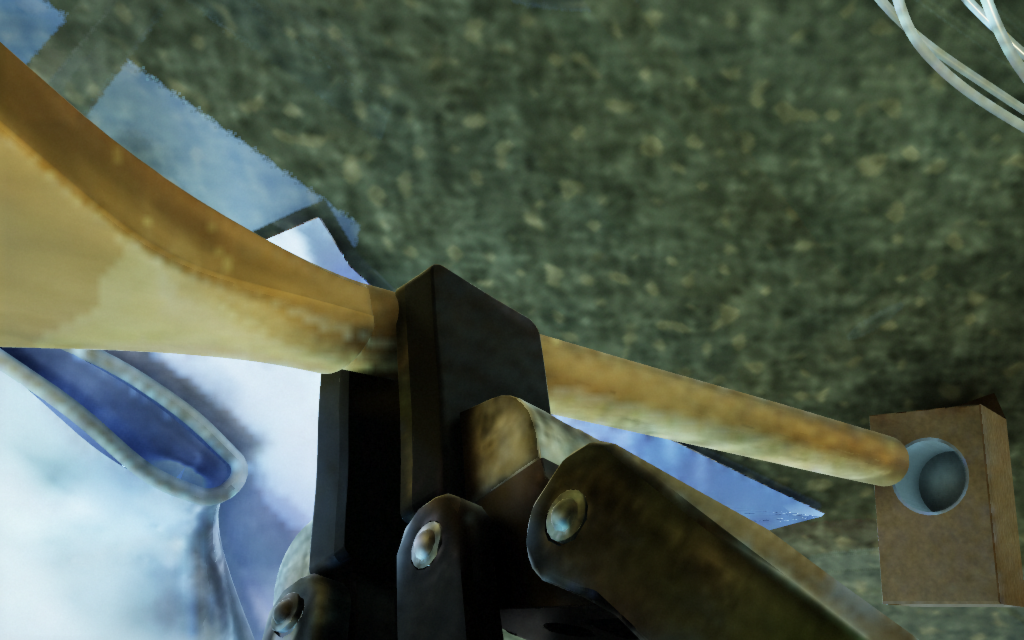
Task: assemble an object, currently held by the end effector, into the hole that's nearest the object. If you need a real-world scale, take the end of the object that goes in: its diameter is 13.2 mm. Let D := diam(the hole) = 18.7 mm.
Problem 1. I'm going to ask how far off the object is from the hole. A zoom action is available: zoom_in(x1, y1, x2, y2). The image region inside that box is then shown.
zoom_in(750, 350, 1000, 600)
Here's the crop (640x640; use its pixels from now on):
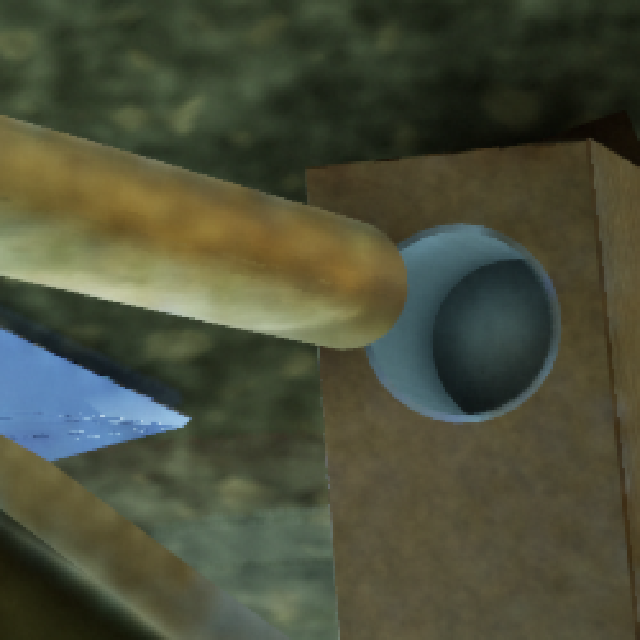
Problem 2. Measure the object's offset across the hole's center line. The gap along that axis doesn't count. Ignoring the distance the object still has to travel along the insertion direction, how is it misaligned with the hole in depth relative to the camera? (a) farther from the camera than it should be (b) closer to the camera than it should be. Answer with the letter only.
a
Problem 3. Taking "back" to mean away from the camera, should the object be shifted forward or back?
forward
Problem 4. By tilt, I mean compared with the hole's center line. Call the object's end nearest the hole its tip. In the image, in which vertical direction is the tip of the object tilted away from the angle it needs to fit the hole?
Up
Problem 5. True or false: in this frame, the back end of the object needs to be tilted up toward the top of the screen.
True
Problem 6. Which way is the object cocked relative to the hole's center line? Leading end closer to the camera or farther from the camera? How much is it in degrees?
Closer, 1°
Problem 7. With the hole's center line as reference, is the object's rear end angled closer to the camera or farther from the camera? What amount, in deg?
Farther, 1°
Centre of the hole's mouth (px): [458, 322]
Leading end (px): [349, 285]
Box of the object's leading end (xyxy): [286, 221, 413, 349]
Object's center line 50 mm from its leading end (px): [128, 223]
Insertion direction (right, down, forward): [0.61, 0.23, 0.75]
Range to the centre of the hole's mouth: 30.6 cm
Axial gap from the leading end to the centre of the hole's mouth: 0.0112 m
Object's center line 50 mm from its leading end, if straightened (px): [146, 209]
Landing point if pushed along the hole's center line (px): [387, 299]
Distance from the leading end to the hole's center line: 0.0076 m
